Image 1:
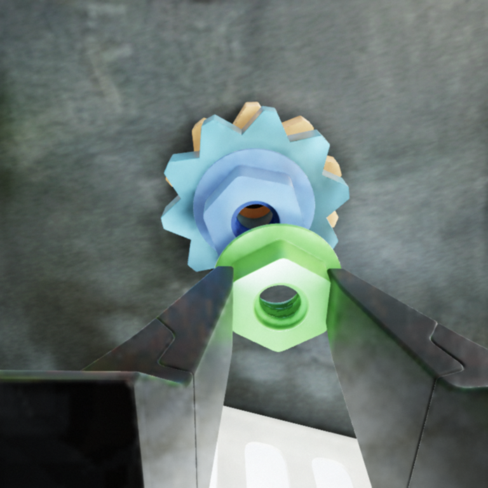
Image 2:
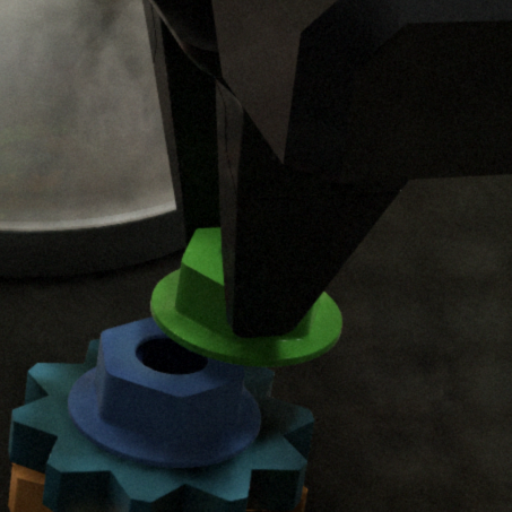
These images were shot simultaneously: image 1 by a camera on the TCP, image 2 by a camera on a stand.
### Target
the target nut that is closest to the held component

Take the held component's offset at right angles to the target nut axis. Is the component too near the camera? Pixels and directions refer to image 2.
No

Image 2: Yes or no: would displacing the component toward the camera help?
Yes

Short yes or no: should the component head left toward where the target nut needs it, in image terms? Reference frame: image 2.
Yes

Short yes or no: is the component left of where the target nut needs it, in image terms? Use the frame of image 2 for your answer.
No
